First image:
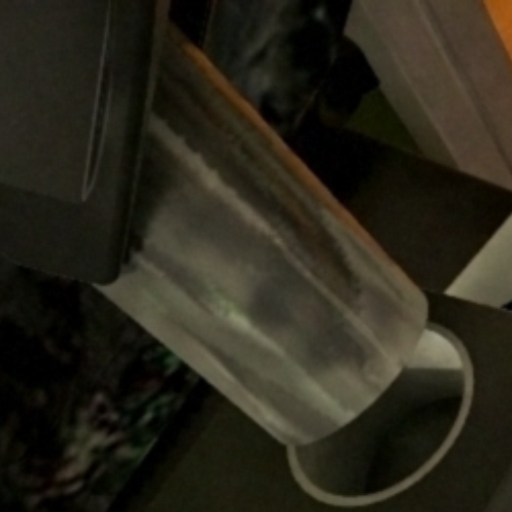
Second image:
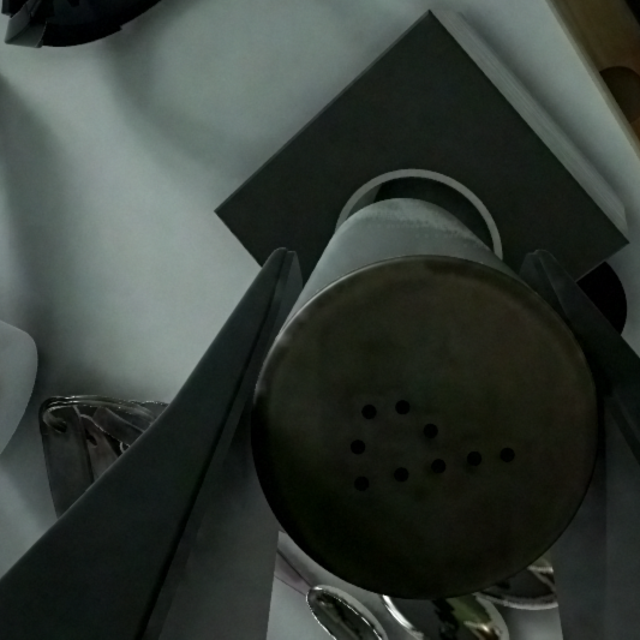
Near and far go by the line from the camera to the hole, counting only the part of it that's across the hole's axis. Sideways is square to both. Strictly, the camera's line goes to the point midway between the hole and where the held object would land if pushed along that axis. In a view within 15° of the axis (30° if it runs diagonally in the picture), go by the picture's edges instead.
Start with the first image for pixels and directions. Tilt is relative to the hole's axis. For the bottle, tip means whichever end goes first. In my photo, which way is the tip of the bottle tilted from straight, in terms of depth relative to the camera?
Toward the camera
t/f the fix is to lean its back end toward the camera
true
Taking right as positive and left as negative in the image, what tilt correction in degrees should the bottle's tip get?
-2°
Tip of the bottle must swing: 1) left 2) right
1
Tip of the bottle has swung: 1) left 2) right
2
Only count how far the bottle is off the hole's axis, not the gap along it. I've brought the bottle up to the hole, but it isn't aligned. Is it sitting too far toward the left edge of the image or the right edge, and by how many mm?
The right edge, 2 mm
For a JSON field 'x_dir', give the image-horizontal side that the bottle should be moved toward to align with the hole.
left
